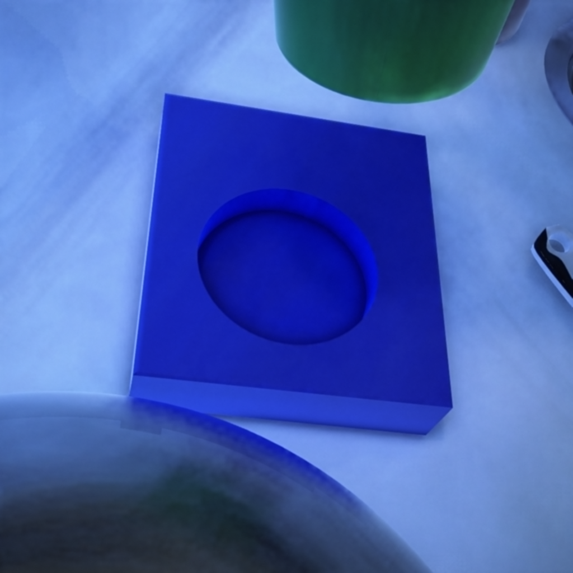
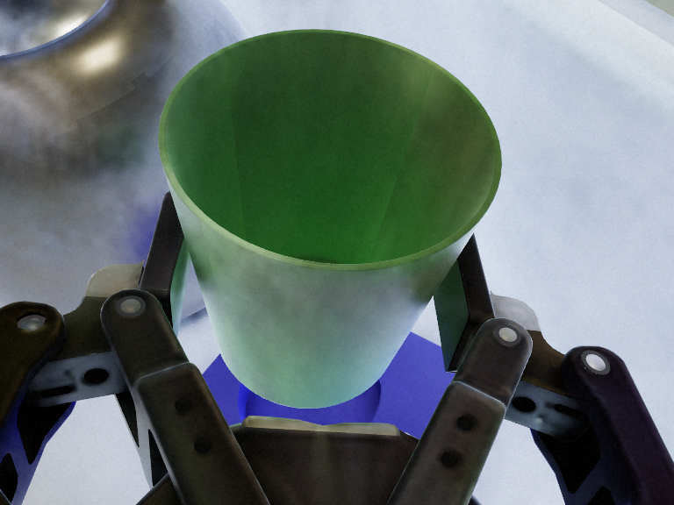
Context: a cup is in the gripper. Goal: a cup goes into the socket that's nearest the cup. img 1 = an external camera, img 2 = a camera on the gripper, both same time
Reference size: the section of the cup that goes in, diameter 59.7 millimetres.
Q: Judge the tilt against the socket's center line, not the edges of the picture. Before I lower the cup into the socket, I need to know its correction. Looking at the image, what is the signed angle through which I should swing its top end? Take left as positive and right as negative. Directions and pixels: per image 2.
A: 14°
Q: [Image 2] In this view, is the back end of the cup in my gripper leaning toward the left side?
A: No
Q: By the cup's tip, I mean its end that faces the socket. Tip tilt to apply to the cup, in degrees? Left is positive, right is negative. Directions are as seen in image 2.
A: -14°
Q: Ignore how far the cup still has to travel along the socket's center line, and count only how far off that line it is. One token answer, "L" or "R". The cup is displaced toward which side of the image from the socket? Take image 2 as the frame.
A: R
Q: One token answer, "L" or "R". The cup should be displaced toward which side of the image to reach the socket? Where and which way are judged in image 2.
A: L
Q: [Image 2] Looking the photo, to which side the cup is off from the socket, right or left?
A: Right
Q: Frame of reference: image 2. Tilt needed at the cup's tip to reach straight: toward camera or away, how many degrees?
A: Toward, 5°
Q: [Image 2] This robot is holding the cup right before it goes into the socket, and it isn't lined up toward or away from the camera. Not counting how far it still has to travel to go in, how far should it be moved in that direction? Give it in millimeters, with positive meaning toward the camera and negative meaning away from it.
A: -21.8 mm
